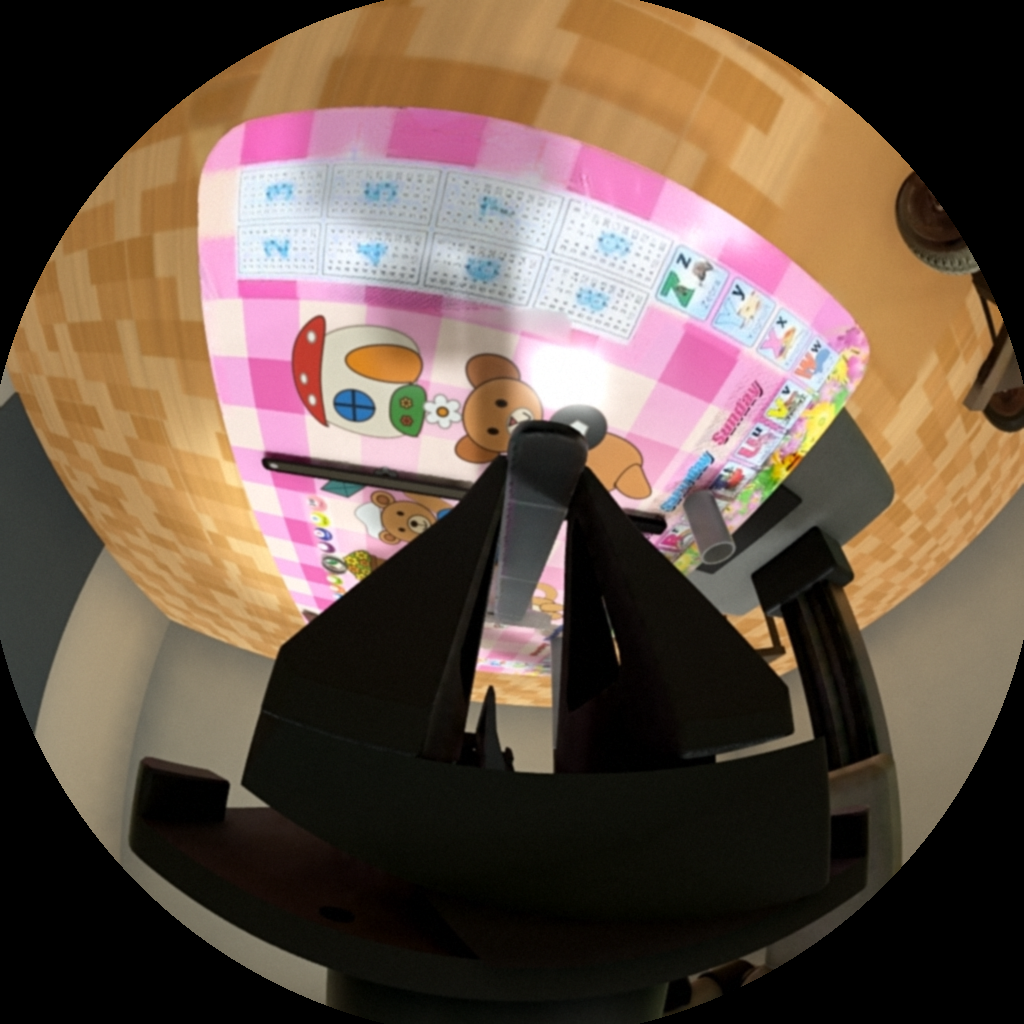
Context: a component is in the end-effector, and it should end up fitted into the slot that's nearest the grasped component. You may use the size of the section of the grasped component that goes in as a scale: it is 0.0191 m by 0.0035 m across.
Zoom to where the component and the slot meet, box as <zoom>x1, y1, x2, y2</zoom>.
<zoom>450, 590, 550, 690</zoom>
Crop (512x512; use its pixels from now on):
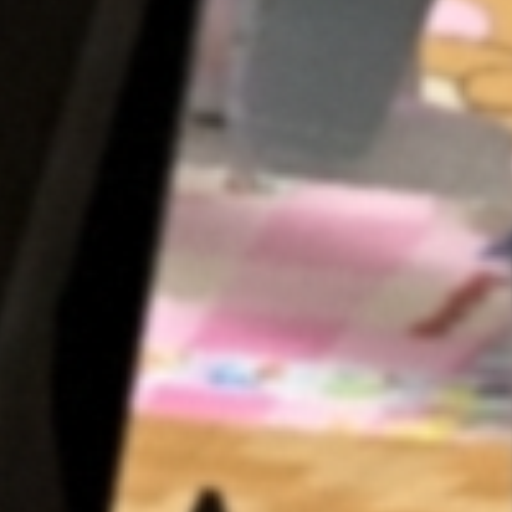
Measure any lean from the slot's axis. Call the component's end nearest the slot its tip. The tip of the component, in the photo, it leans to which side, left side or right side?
right
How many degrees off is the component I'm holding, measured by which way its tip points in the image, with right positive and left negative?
8°
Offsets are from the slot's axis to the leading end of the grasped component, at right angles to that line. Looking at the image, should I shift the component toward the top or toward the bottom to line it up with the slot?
Shift it toward the top of the image.
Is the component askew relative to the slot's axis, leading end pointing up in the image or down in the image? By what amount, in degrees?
19° down
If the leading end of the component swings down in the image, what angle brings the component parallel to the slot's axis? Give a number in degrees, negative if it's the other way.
-19
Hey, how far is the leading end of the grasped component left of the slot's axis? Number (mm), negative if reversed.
-4.2
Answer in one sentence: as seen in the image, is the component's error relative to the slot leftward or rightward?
Its error is rightward.
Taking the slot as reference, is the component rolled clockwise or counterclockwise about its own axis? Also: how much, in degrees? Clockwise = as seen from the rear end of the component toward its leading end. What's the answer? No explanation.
5° clockwise
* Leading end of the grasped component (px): (295, 146)
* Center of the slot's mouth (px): (261, 135)
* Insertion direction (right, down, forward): [-0.22, 0.18, 0.96]
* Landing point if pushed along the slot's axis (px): (292, 145)
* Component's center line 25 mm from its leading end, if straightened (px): (338, 167)
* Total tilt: 21°
